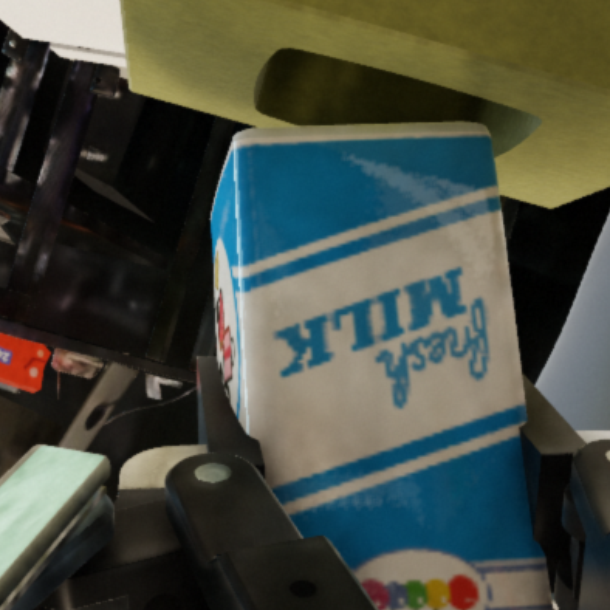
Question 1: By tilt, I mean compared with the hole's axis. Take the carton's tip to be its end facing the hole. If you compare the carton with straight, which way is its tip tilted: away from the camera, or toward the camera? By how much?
Away from the camera, 8 degrees
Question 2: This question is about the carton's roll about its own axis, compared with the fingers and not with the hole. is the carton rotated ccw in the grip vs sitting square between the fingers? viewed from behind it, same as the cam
no
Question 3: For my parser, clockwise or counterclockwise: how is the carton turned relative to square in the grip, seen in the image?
clockwise
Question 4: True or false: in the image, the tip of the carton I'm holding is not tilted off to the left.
False
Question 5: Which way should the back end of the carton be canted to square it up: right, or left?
It should be canted left.
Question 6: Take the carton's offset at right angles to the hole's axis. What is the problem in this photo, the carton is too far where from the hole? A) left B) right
A
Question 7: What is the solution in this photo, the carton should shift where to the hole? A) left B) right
B
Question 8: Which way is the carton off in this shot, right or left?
It's off to the left.
